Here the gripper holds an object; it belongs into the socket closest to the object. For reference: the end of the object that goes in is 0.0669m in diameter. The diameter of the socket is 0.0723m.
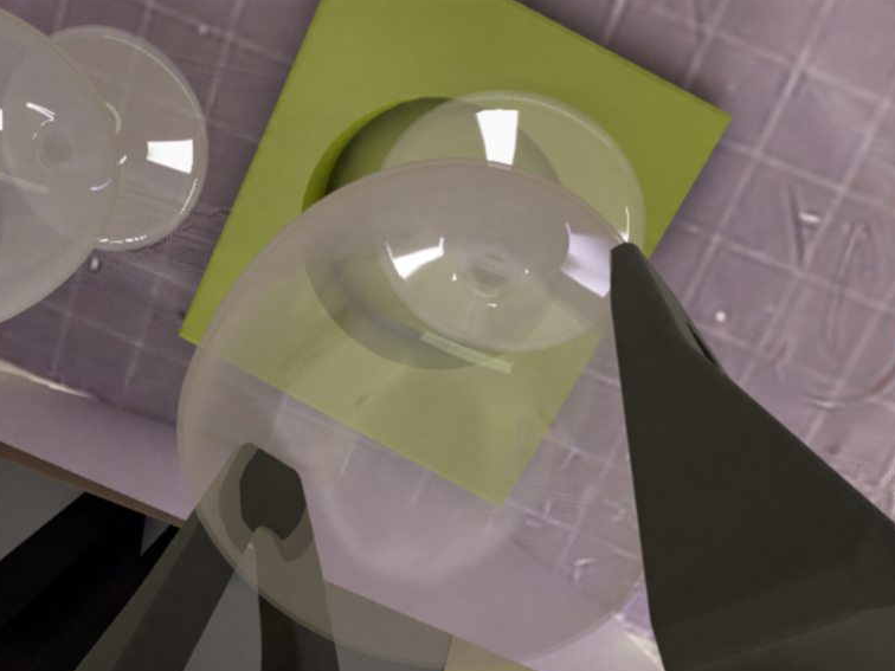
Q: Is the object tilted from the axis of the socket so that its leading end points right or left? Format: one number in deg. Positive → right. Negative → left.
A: 2

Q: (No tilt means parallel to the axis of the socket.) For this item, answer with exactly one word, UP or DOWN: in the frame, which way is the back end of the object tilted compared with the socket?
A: DOWN

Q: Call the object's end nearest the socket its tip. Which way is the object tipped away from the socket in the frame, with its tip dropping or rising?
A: rising
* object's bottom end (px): (505, 228)
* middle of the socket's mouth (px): (433, 238)
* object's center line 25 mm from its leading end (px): (491, 267)
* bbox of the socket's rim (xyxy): [300, 97, 571, 369]
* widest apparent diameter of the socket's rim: 276 px
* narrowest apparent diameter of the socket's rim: 266 px

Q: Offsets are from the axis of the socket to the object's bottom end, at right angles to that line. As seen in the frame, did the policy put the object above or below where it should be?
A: Above

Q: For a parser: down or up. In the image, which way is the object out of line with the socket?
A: up
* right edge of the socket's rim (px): (571, 242)
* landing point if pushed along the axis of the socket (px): (510, 219)

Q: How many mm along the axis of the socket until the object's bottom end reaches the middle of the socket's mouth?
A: Hard to tell from nearly end-on: about 0 to 21 mm. A side view would help.
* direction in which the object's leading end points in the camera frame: [0.17, -0.45, 0.88]
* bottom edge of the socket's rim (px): (433, 369)
